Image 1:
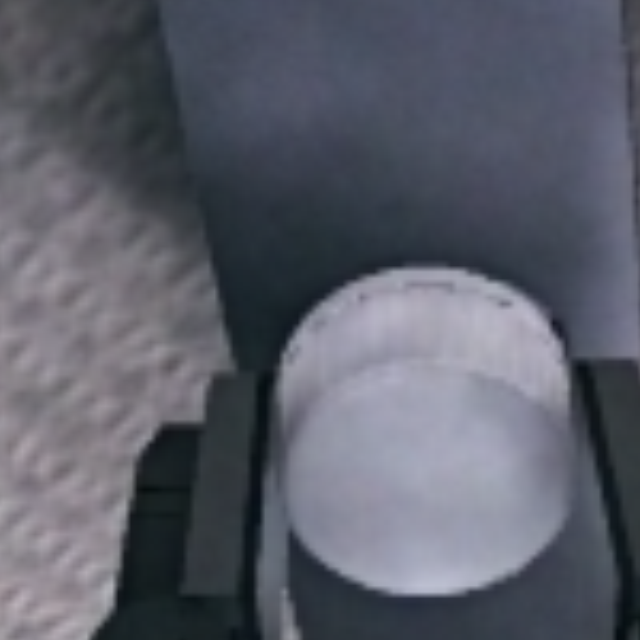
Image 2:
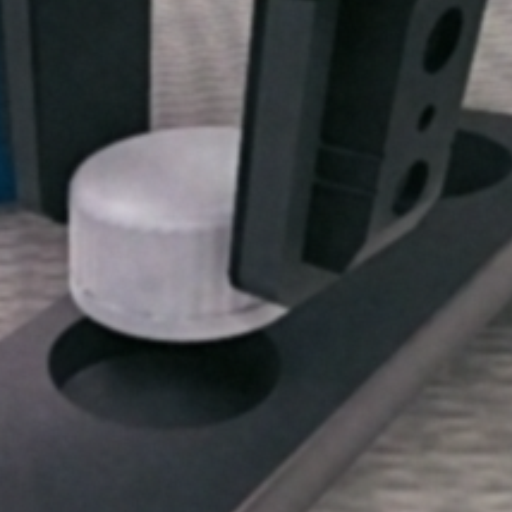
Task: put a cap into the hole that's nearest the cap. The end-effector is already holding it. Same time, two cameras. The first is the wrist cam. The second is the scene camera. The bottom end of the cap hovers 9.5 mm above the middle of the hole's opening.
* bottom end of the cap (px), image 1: (423, 388)
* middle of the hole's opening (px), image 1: (439, 390)
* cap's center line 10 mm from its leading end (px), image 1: (425, 442)
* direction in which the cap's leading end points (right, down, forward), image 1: [-0.07, -0.63, 0.77]
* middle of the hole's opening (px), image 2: (159, 358)
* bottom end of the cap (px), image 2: (181, 280)
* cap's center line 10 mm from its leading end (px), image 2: (184, 220)
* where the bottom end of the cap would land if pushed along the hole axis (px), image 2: (179, 333)
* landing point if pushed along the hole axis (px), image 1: (419, 341)

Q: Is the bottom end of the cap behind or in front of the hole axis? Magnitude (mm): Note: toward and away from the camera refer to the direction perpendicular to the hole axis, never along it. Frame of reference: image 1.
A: in front, 7 mm

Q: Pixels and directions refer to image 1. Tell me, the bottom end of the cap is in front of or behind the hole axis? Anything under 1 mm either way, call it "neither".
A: in front

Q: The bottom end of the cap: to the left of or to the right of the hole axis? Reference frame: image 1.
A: left

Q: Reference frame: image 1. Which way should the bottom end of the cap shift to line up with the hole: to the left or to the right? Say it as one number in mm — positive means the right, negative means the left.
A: 2

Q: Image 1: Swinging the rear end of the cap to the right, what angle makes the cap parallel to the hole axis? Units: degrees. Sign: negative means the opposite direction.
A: 1

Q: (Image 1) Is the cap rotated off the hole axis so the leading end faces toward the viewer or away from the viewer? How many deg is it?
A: 0°

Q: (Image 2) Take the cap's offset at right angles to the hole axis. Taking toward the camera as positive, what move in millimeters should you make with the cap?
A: 7 mm

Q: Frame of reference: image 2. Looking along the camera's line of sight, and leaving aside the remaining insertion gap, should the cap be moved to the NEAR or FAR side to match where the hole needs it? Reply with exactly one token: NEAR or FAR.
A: NEAR
